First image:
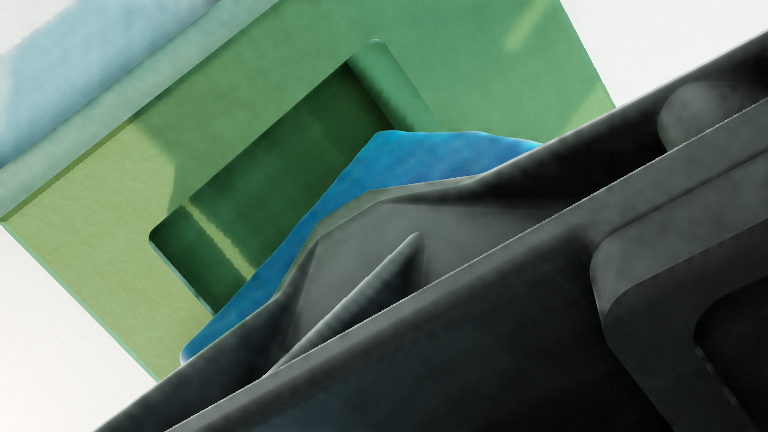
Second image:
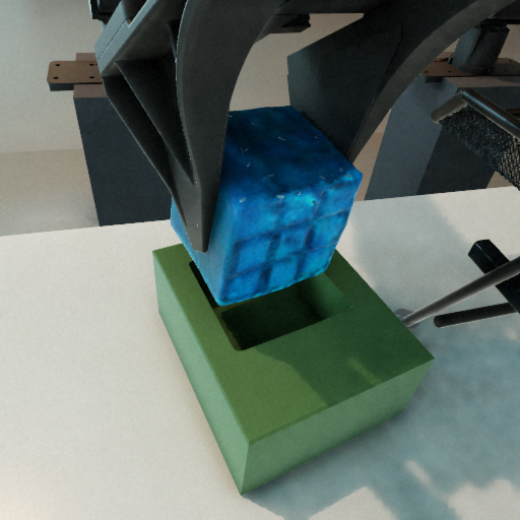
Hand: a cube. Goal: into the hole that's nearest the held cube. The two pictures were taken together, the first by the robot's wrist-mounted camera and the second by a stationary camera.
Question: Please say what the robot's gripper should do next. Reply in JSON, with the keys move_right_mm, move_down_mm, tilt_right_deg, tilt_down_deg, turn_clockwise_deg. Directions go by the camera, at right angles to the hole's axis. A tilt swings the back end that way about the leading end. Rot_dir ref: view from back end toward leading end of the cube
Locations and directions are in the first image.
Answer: {"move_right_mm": 3.6, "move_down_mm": -12.8, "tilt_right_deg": -4, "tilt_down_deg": 6, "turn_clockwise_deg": 3}
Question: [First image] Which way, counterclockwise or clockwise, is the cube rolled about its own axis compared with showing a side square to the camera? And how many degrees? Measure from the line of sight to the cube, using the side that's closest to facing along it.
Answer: Clockwise, 19.0 degrees
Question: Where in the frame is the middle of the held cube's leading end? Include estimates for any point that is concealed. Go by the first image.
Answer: (378, 338)
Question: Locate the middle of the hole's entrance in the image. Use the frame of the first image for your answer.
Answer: (355, 248)
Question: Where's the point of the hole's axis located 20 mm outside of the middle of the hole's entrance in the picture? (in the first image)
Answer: (394, 273)
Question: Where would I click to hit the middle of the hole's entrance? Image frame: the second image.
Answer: (268, 284)
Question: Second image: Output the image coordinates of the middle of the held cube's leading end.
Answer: (248, 247)
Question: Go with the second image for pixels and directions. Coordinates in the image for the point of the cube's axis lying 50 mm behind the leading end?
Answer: (267, 166)
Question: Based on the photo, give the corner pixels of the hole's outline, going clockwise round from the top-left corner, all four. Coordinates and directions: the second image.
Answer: (186, 262), (292, 233), (355, 308), (236, 353)
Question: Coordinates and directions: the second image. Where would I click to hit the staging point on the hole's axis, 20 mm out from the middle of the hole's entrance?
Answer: (272, 257)
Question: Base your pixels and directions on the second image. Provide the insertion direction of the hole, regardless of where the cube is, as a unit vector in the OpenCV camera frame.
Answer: [-0.09, 0.73, 0.68]
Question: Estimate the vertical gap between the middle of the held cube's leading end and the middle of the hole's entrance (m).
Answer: 0.0204 m
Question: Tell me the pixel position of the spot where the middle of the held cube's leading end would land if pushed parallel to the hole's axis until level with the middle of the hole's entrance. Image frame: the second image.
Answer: (245, 276)
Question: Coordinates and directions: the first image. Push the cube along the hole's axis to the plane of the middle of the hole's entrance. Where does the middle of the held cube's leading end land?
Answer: (340, 307)
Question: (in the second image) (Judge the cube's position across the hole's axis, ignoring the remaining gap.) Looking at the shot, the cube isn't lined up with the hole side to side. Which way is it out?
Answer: Left
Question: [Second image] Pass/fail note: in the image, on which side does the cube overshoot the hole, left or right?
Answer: Left
